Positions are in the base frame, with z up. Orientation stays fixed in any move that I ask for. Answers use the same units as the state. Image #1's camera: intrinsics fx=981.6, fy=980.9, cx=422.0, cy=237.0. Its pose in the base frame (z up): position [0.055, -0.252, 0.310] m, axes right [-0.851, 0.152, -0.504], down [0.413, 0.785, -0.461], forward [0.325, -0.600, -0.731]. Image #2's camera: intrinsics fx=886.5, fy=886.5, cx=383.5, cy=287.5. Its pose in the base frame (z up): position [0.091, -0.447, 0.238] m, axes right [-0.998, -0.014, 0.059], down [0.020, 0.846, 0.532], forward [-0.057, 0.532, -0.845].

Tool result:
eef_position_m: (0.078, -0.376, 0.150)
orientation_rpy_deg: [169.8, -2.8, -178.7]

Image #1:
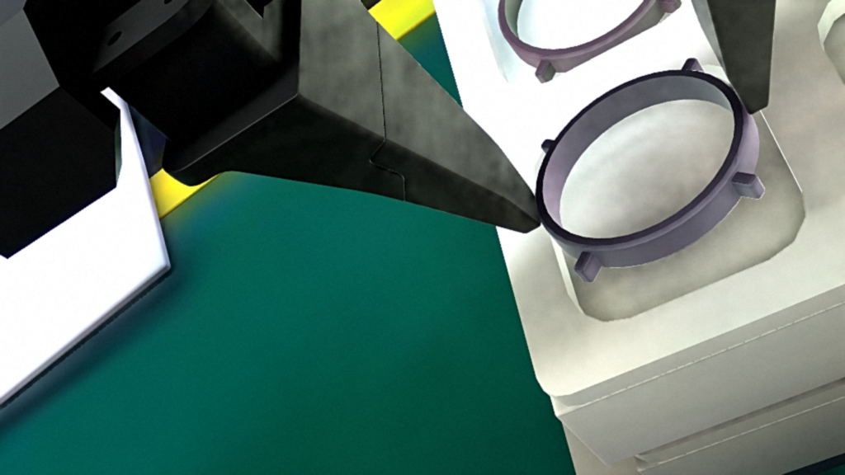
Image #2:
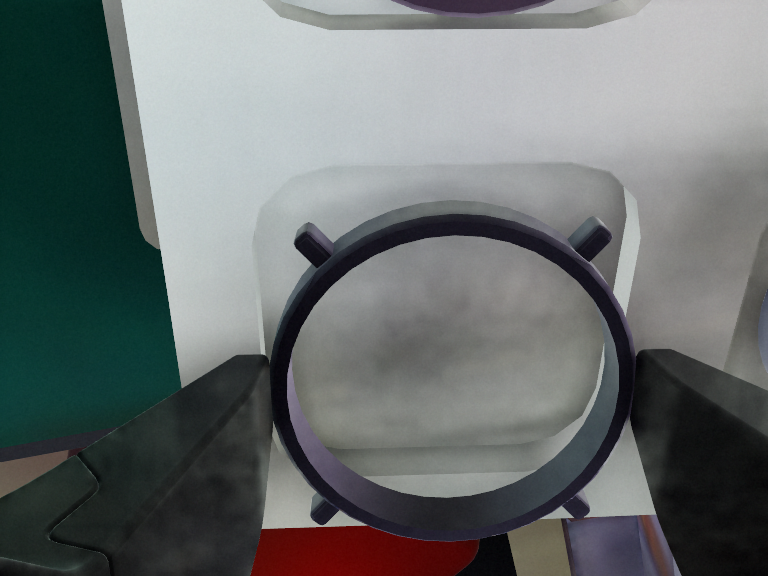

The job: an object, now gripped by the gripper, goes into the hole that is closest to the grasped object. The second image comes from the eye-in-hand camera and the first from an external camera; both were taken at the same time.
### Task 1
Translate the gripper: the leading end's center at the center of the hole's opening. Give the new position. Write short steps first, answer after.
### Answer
Now at (0.078, -0.376, 0.150)
Move by (0.000, -0.001, -0.006)
x: 0.078 + 0.000 = 0.078
y: -0.376 - 0.001 = -0.377
z: 0.150 - 0.006 = 0.144
Answer: (0.078, -0.377, 0.144)
